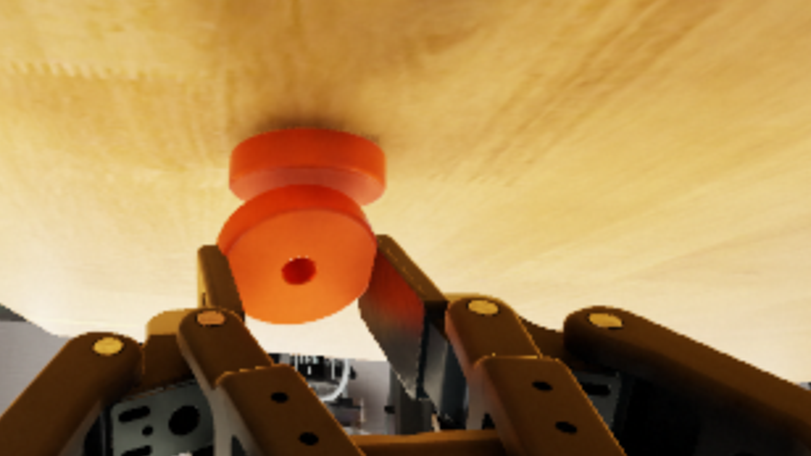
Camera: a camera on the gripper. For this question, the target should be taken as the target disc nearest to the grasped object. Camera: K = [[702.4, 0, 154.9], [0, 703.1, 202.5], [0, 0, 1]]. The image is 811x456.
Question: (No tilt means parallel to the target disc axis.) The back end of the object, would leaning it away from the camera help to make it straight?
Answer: Yes
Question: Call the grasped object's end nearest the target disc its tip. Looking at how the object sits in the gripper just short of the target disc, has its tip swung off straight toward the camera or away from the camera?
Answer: Its tip has swung 35° away from the camera.
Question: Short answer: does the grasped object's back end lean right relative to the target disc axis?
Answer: Yes
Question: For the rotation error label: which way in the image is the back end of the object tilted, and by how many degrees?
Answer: Right, 12°
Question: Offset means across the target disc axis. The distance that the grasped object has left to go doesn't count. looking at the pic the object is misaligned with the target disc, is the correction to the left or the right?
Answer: to the right
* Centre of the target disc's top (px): (305, 193)
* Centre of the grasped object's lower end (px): (291, 244)
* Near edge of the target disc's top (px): (306, 166)
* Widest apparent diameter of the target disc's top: 157 px
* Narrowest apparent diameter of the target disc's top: 49 px
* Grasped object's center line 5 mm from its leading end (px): (295, 258)
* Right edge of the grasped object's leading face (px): (369, 236)
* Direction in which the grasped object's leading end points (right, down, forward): [-0.04, -0.60, 0.80]
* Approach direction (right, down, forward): [0.08, -0.95, 0.29]
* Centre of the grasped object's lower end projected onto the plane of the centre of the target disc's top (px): (292, 195)
